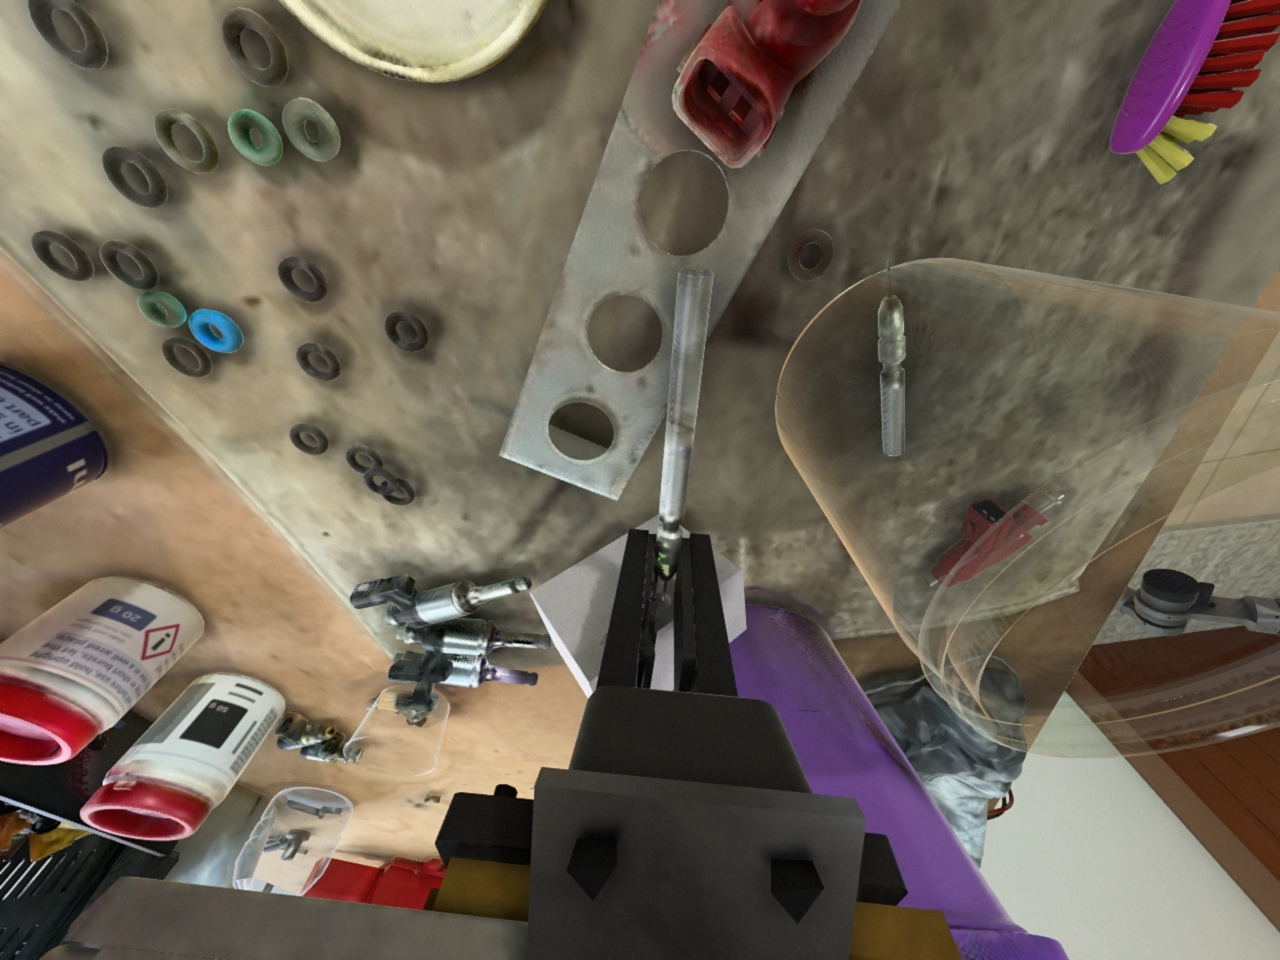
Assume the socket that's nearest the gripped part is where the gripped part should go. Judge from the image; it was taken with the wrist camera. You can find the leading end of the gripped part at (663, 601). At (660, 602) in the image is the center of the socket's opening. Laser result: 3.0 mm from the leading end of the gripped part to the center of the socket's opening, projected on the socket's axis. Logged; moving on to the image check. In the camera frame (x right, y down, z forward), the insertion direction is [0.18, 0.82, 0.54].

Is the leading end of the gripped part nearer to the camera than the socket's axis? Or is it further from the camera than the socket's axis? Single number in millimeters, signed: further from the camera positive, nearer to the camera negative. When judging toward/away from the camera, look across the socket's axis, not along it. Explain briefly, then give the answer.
Leading end at (663, 601), socket at (660, 602)
Gap along the axis ≈ 3.0 mm
Pushed straight in, it lands at (664, 606)
Its miss has a component of 5.4 px nearer to the camera
Scale that way ≈ 2.22 px/mm
Offset = 5.4 / 2.22 = 2.4 mm
Answer: -2.4
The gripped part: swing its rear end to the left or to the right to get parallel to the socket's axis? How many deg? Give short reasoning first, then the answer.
Leading end at (663, 601)
50 mm back along its center line: (675, 484)
If it were straight, that would be at (637, 486)
The difference has a component of 37.3 px to the right
At about 3.49 px/mm, that's 37.3 / 3.49 = 10.7 mm
Its rear end leans asin(10.7 / 50) = 12° that way, so its leading end points to the left
Answer: left, 12°
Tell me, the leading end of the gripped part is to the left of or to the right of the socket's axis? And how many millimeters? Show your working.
Leading end at (663, 601), socket at (660, 602)
Gap along the axis ≈ 3.0 mm
Pushed straight in, it lands at (664, 606)
Its miss has a component of 3.3 px to the right
Scale that way ≈ 2.78 px/mm
Offset = 3.3 / 2.78 = 1.2 mm
Answer: right, 1.2 mm
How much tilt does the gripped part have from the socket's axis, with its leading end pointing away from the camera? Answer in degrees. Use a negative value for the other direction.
+2
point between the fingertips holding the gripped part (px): (666, 567)
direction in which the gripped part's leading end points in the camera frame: [-0.04, 0.83, 0.56]
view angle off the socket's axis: 40°
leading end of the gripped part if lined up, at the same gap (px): (658, 596)
